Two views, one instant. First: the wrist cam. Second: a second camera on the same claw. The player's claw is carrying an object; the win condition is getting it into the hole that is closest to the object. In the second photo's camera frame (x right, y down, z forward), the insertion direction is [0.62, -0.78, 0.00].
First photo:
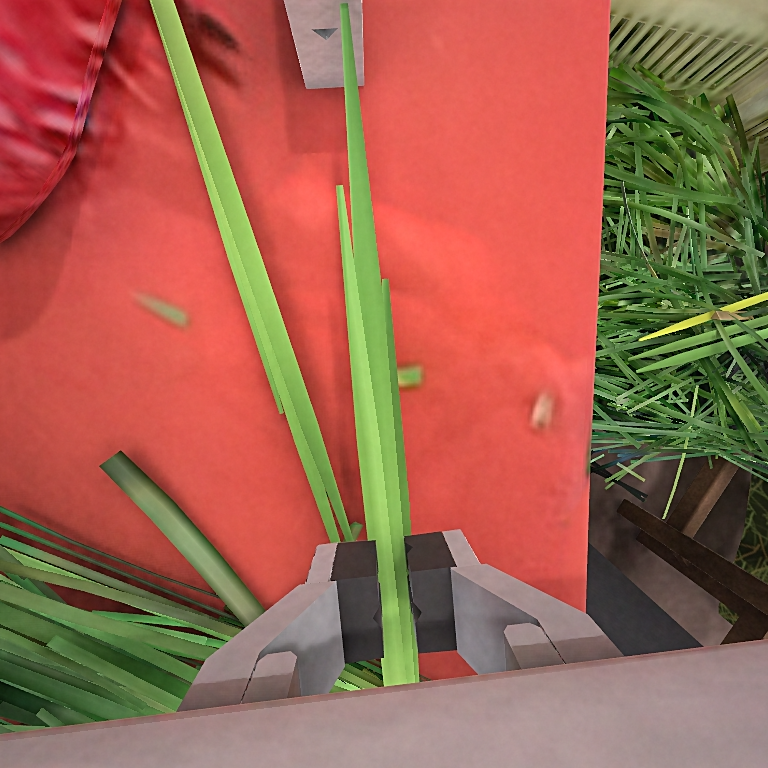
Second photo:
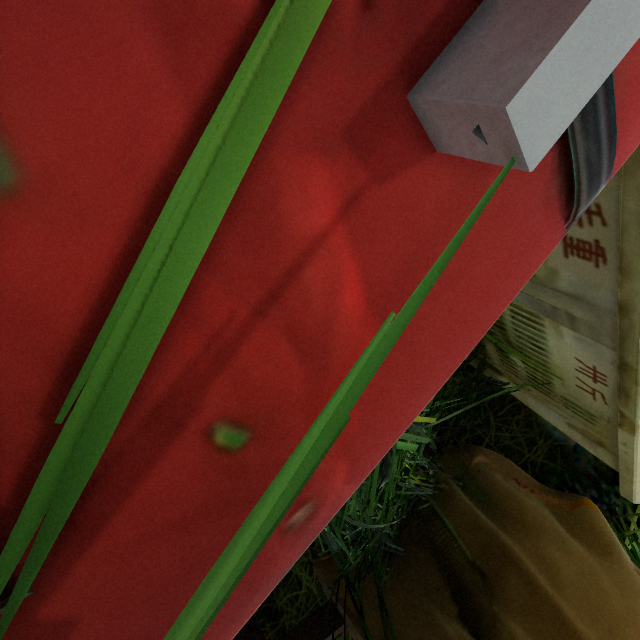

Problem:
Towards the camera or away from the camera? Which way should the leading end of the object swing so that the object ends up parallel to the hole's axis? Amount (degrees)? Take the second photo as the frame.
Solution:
3° towards
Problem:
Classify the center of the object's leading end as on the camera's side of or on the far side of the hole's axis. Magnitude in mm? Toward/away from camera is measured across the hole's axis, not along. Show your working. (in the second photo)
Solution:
The second photo: leading end at [513, 158], hole at [477, 133]
The first photo: leading end at [344, 4], hole at [325, 34]
Let g be the gap along the axis, d the offset away from the second photo's camera, and s the offset to the right in the second photo
s ≈ 9.2 mm
In the second photo it looks -0.5 mm out along the axis: 0.88 g + 0.47 d - 0.02 s = -0.5
In the first photo it looks 4.9 mm across the axis (right is positive): 0.76 d + 0.65 s = 4.9
Solving: g = 0.4 mm, d = -1.4 mm
So: 1.4 mm to the camera's side
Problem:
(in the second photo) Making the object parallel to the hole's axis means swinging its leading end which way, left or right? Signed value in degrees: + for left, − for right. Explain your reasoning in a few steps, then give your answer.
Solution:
Leading end at [513, 158]
50 mm back along its center line: [376, 353]
If it were straight, that would be at [364, 344]
The difference has a component of 14.1 px right
At about 4.87 px/mm, that's 14.1 / 4.87 = 2.9 mm
Its back end leans asin(2.9 / 50) = 3° that way, so its leading end points left
So: -3
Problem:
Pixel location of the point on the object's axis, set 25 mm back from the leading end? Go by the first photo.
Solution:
[353, 114]
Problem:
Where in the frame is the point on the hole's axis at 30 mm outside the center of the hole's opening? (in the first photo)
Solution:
[337, 160]
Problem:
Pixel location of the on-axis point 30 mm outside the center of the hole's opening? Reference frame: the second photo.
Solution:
[389, 242]
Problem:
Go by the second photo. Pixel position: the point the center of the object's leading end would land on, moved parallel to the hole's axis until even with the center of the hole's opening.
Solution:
[514, 156]
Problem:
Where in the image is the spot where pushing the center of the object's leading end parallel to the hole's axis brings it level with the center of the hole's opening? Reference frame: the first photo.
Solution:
[343, 2]
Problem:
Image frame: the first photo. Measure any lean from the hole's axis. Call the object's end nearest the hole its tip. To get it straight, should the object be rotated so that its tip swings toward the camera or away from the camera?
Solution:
Toward the camera
